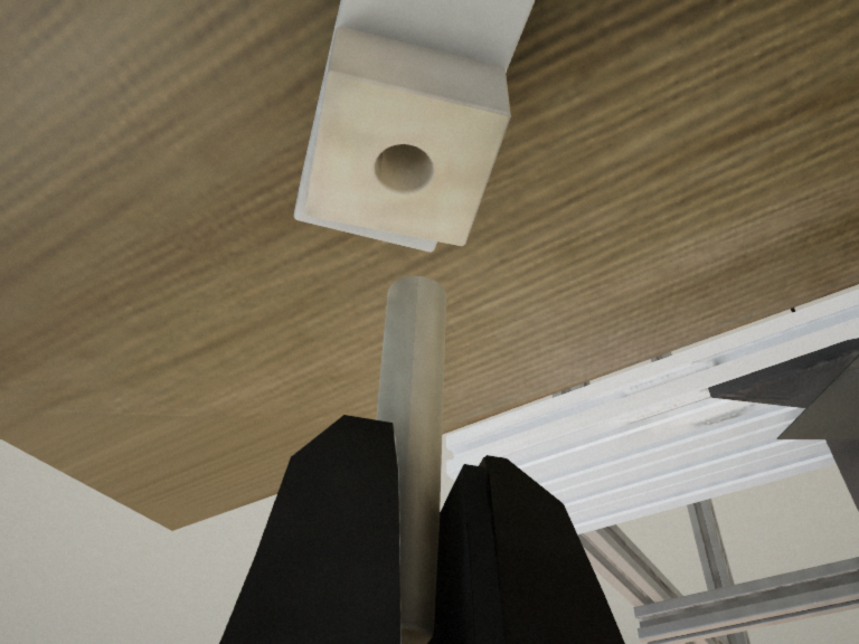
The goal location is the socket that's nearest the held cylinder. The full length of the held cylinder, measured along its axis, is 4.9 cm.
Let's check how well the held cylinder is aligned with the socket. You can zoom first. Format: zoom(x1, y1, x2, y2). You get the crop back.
zoom(250, 90, 670, 510)
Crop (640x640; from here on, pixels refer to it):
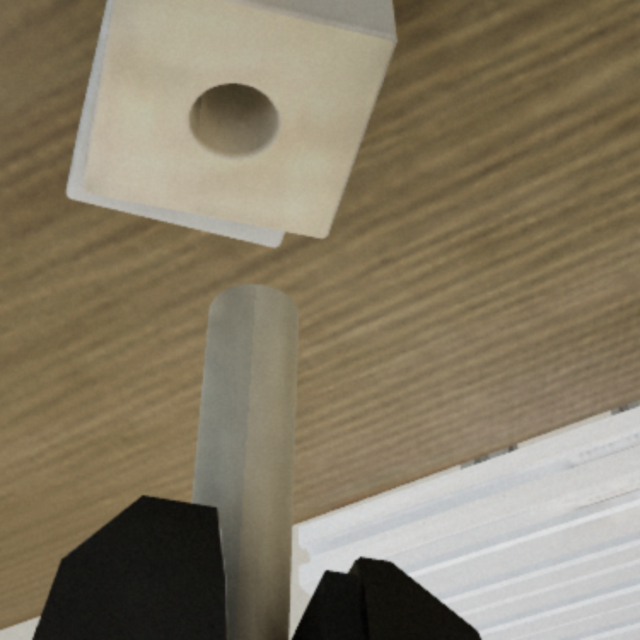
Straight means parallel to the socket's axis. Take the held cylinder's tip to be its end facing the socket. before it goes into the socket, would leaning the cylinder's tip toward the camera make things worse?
yes
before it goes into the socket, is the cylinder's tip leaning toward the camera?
yes
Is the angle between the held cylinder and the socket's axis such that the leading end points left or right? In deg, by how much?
Right, 1°
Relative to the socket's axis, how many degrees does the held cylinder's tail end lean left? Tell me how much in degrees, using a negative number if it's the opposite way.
1
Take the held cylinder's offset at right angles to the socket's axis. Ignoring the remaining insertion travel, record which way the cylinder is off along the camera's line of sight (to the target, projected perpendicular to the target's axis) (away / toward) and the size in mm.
Away, 3.5 mm
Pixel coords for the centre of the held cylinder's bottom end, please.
x=254, y=313
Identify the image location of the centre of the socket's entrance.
x=233, y=122
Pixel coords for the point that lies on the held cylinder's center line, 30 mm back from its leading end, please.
x=237, y=593
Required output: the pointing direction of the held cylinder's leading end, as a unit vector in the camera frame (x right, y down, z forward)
[0.04, -0.79, 0.61]
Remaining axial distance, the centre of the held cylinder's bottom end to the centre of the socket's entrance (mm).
26.0 mm
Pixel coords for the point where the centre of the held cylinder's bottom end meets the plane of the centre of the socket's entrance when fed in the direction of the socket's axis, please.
x=258, y=149
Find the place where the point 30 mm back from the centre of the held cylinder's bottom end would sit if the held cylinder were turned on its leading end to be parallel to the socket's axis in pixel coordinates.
x=247, y=578
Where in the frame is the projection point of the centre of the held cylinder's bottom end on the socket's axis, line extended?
x=225, y=285
